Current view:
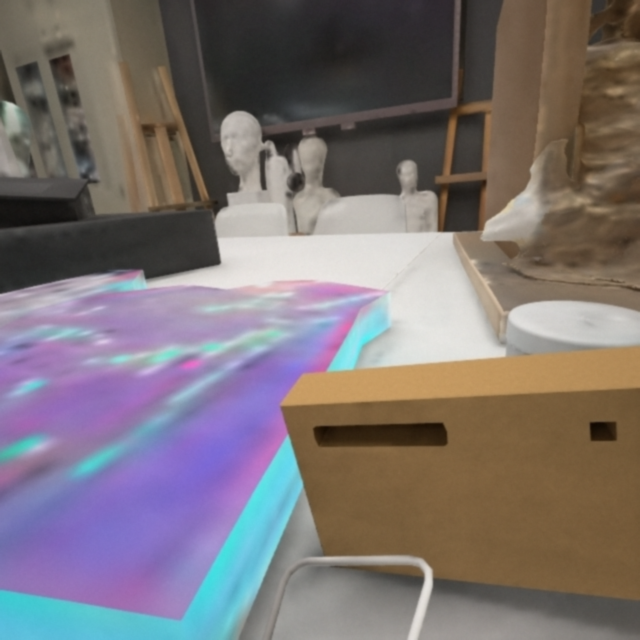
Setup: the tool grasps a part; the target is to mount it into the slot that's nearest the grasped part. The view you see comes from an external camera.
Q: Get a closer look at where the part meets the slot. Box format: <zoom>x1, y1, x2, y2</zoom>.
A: <zoom>280, 330, 580, 630</zoom>
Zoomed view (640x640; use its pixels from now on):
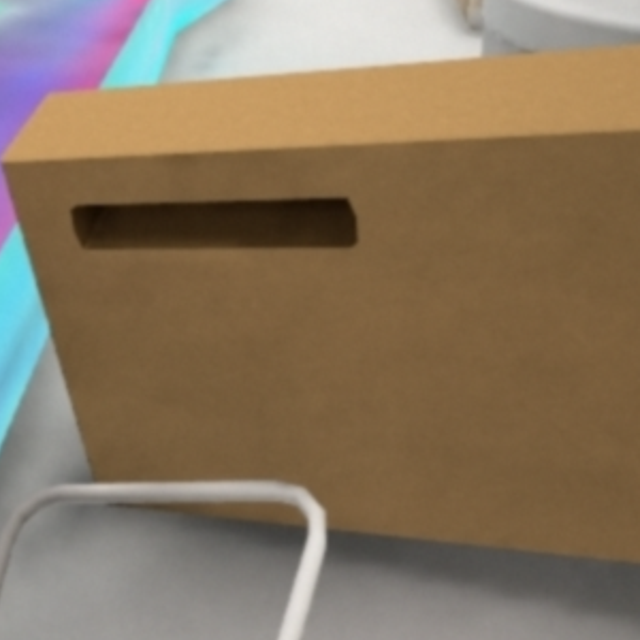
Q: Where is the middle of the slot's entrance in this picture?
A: (206, 225)
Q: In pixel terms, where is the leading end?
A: (164, 484)
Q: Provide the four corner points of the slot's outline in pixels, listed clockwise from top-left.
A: (67, 205), (352, 197), (361, 247), (79, 249)
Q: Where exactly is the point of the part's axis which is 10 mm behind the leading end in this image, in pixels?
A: (135, 586)
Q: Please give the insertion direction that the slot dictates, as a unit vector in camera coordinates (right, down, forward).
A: [0.30, -0.33, 0.90]
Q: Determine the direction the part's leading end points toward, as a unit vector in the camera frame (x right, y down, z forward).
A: [0.33, -0.30, 0.90]
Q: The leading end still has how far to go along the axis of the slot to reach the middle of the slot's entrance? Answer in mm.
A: 33 mm
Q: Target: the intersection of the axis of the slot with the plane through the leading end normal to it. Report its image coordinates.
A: (147, 438)
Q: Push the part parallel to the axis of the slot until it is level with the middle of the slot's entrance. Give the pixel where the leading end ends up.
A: (217, 262)
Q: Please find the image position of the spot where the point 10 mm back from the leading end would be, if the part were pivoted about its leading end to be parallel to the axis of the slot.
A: (139, 590)
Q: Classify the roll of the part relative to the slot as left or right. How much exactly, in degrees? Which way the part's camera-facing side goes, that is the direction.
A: Left, 9 degrees
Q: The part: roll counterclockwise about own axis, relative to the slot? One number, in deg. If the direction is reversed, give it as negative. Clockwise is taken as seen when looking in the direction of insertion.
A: 9
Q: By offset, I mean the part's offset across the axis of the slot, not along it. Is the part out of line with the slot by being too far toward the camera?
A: No
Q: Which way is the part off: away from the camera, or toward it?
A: away
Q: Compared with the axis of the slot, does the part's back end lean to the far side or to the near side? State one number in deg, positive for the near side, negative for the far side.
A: 1
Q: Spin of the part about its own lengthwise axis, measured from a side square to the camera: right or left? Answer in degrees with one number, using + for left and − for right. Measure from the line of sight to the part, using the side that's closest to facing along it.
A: 32
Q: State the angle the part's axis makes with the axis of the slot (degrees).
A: 3 degrees
